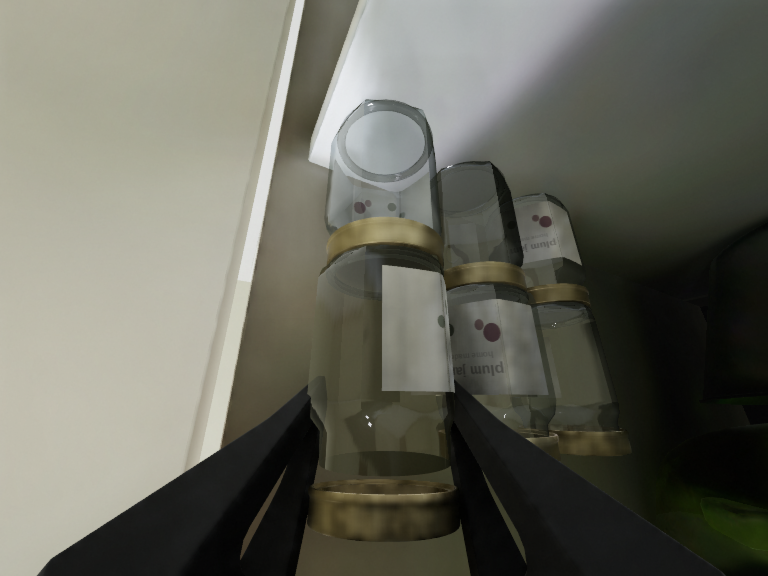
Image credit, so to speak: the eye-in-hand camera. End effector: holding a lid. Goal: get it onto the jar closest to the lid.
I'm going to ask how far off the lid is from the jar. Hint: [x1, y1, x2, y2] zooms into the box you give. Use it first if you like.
[240, 326, 490, 576]
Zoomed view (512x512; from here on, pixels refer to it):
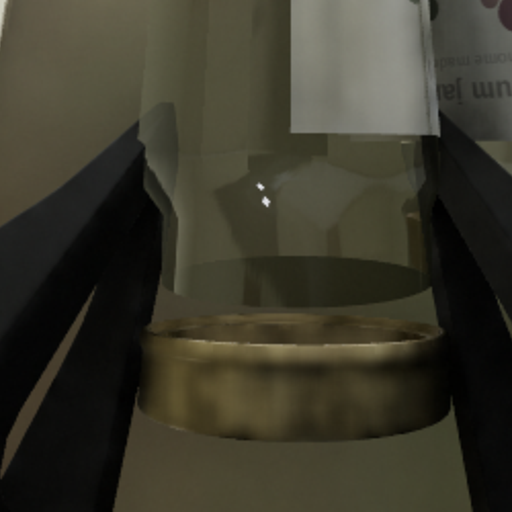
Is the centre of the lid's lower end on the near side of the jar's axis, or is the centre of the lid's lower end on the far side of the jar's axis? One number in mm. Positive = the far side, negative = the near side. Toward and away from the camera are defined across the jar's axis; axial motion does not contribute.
6
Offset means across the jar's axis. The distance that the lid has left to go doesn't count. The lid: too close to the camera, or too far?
Too far
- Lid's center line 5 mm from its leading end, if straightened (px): (294, 364)
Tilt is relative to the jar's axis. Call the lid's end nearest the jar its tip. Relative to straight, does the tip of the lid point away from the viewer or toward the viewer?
away
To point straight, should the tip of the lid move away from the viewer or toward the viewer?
toward
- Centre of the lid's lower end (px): (294, 326)
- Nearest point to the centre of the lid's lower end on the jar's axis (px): (296, 337)
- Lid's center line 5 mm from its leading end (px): (294, 365)
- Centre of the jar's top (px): (296, 277)
